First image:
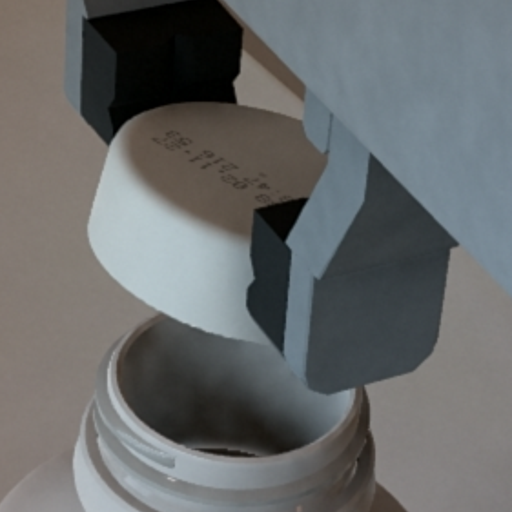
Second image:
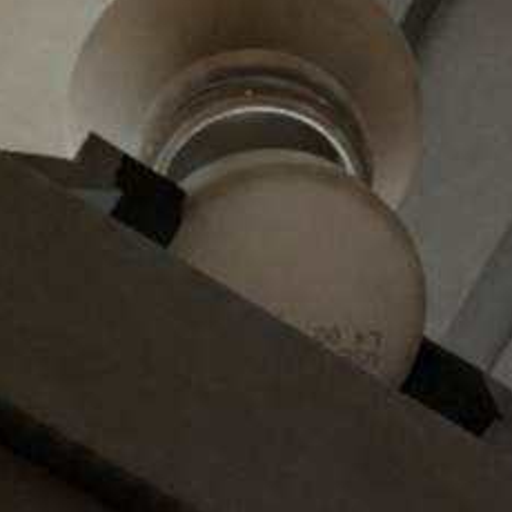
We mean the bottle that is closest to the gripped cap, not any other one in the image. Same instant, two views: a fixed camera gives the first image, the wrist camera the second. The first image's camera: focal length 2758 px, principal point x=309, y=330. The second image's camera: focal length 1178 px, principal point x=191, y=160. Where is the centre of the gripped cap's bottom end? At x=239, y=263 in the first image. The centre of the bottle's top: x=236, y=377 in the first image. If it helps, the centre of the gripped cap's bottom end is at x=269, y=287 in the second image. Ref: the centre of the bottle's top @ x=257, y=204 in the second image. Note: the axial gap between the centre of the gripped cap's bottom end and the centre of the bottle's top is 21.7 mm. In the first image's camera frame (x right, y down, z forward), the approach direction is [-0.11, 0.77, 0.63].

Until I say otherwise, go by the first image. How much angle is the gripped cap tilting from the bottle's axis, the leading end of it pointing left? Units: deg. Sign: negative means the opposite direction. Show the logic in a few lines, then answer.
Leading end at x=239, y=263
10 mm back along its center line: x=259, y=194
If it were straight, that would be at x=247, y=198
The difference has a component of 12.0 px right
At about 8.22 px/mm, that's 12.0 / 8.22 = 1.5 mm
Its rear end leans asin(1.5 / 10) = 9° that way, so its leading end points left
Answer: 9
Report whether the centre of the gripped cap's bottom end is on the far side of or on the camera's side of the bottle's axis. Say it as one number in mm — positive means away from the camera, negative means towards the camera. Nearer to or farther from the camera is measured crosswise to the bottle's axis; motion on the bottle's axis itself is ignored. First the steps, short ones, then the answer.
The first image: leading end at x=239, y=263, bottle at x=236, y=377
The second image: leading end at x=269, y=287, bottle at x=257, y=204
Let g be the gap along the axis, d the offset away from the first image's camera, and s the offset to the right in the first image
s ≈ -1.3 mm
In the first image it looks 14.1 mm out along the axis: 0.76 g + 0.65 d = 14.1
In the second image it looks 11.7 mm out along the axis: 0.37 g - 0.89 d - 0.27 s = 11.7
Solving: g = 21.7 mm, d = -3.7 mm
Answer: -3.7
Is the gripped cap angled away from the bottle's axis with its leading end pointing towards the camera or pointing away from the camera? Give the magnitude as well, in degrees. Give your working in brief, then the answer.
If it were straight, the gripped cap would be seen about 52° from end-on
It's seen about 62° from end-on
Its rear end leans 62 - 52 = 10° away from the camera, so its leading end points towards the camera
Answer: 10° towards
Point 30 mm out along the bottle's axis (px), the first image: x=258, y=193
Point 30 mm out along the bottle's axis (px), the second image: x=270, y=289
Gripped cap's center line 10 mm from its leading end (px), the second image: x=279, y=306
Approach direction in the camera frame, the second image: [-0.01, -0.33, 0.94]
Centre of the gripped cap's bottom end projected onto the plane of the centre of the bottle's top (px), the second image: x=260, y=227
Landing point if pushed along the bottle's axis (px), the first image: x=224, y=394
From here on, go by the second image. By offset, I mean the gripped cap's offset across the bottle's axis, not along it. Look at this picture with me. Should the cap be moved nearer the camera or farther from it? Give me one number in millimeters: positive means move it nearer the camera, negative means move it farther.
+3.9 mm
